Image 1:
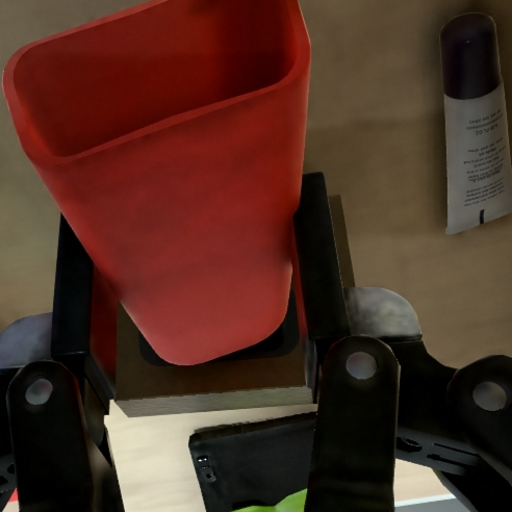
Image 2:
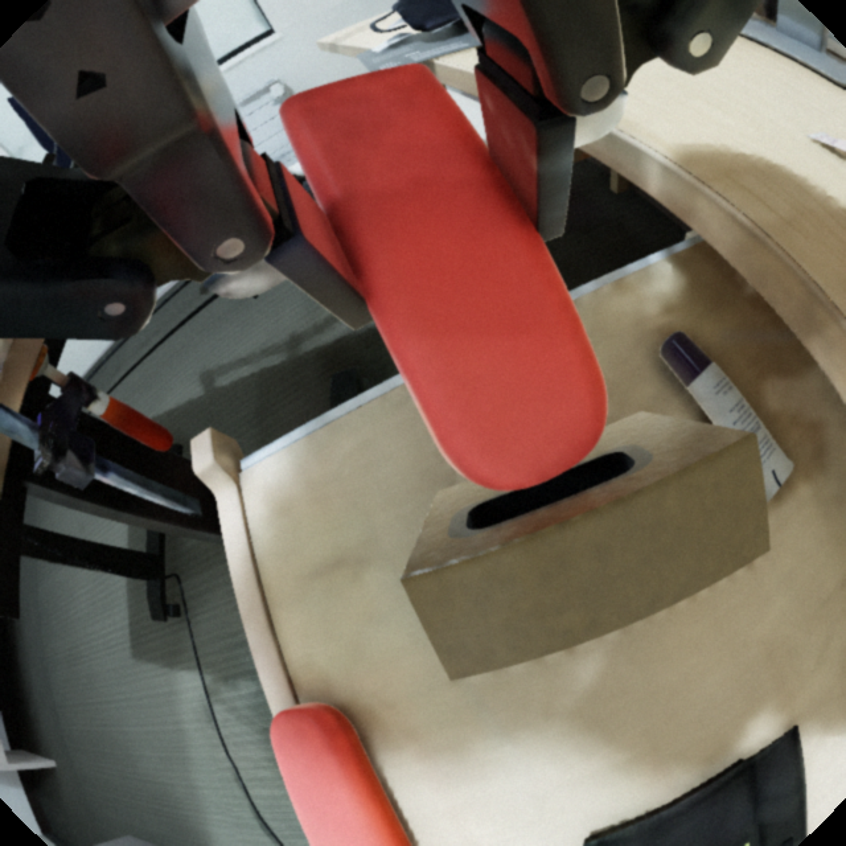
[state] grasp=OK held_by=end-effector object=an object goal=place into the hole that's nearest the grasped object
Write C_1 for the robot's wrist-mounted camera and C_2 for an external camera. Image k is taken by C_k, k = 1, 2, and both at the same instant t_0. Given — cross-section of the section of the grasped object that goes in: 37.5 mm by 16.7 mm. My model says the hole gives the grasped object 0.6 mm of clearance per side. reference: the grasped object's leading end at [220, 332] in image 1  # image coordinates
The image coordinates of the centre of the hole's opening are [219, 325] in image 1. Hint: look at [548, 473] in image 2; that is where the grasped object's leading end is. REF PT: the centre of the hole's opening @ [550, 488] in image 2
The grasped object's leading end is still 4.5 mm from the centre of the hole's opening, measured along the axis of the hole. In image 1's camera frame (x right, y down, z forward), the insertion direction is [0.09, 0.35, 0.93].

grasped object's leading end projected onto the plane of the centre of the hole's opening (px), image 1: [221, 336]
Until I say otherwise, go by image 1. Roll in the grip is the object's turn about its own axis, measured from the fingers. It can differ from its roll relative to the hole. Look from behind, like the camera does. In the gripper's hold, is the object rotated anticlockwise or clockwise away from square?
It's rotated anticlockwise by 16 degrees.
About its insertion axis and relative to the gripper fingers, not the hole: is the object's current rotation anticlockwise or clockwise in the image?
anticlockwise
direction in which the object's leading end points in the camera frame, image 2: [0.40, 0.91, -0.03]
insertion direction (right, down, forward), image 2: [0.37, 0.93, 0.03]
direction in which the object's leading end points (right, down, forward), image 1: [0.14, 0.40, 0.91]
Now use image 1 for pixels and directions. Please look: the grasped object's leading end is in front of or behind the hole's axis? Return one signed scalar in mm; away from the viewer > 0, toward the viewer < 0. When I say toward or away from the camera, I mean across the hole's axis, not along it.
-3.6
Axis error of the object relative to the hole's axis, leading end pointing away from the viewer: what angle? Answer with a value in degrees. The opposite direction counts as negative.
-3
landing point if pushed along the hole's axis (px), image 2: [555, 492]
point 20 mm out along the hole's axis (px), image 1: [216, 301]
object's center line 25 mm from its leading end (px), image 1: [212, 297]
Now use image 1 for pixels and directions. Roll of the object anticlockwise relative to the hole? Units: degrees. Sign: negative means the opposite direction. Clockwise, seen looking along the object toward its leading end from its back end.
15
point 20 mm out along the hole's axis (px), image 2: [519, 401]
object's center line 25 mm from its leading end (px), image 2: [499, 359]
